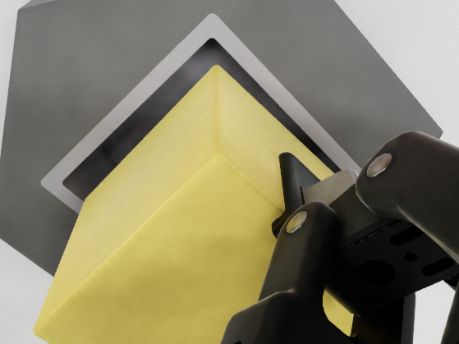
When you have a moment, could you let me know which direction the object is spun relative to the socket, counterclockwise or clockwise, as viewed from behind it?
Counterclockwise
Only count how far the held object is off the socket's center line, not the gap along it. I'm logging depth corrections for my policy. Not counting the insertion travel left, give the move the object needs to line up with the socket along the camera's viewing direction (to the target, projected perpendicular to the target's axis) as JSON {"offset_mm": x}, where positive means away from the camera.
{"offset_mm": -3.4}
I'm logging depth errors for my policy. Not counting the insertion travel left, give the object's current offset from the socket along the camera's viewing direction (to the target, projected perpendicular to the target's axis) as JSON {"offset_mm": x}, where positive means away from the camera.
{"offset_mm": 3.4}
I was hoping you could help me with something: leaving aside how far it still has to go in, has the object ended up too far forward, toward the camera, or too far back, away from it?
back
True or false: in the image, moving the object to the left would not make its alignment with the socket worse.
True
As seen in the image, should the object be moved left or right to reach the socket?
Left
